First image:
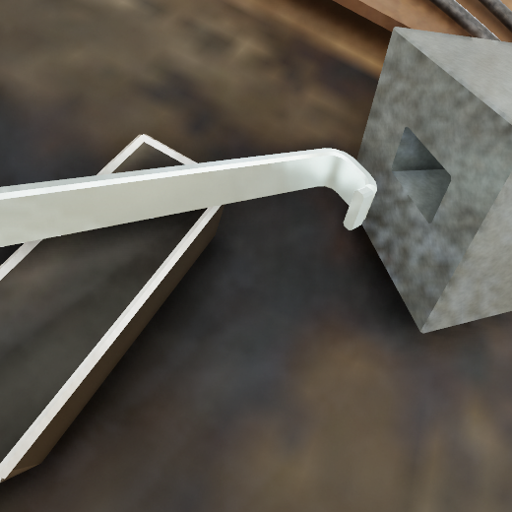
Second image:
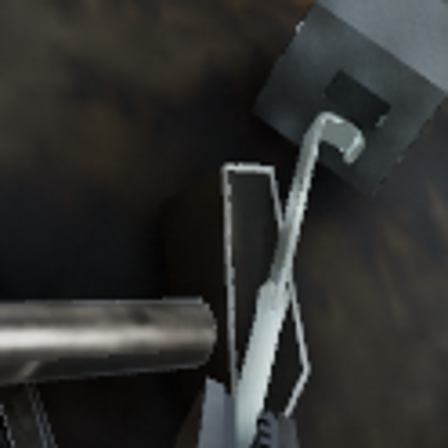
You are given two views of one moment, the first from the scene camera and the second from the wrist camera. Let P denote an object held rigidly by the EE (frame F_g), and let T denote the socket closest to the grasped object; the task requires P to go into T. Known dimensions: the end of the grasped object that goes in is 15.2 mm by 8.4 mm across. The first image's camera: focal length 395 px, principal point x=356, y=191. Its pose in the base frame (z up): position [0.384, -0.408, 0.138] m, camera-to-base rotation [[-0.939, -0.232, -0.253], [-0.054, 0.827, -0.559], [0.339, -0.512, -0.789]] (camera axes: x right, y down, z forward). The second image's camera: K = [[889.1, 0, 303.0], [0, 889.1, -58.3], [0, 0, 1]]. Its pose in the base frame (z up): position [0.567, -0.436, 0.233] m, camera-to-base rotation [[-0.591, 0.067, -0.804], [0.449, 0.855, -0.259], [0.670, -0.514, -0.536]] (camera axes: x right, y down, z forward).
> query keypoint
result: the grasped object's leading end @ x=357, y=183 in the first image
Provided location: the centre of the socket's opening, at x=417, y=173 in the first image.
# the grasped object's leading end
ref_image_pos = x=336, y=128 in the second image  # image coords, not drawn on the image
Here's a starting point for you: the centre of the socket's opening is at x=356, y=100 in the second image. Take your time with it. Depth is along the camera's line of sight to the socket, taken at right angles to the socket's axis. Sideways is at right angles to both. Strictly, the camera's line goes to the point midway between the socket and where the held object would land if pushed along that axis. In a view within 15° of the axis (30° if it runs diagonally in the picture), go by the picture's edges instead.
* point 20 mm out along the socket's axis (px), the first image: x=327, y=177
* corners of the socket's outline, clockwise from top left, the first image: x=406, y=124, x=452, y=177, x=430, y=225, x=390, y=169
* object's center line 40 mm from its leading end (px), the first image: x=127, y=230
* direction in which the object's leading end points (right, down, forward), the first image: [0.76, -0.16, 0.62]
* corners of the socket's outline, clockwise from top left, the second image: x=339, y=68, x=392, y=106, x=373, y=133, x=321, y=95
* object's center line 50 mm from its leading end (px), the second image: x=309, y=262
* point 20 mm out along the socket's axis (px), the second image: x=330, y=137
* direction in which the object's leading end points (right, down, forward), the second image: [0.16, -0.43, 0.89]
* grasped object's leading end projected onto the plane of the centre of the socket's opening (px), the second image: x=353, y=105
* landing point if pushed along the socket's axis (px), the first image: x=414, y=180
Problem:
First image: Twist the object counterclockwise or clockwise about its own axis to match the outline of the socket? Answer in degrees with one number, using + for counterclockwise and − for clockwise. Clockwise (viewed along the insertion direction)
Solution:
0
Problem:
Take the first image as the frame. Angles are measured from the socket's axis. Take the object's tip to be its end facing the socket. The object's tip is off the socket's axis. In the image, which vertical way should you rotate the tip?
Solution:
Down
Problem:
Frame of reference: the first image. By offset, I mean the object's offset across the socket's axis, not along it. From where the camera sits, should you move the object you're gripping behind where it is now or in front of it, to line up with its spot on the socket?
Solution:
In front
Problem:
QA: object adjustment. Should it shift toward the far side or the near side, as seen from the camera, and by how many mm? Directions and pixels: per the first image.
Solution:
Near side, 1.2 mm
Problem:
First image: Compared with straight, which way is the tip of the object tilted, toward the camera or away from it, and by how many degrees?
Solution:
Away from the camera, 14°
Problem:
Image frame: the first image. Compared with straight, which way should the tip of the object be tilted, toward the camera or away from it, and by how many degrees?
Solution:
Toward the camera, 14°
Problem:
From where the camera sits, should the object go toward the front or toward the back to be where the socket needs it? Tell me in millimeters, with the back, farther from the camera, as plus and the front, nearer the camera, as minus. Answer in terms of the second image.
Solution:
-1.9 mm
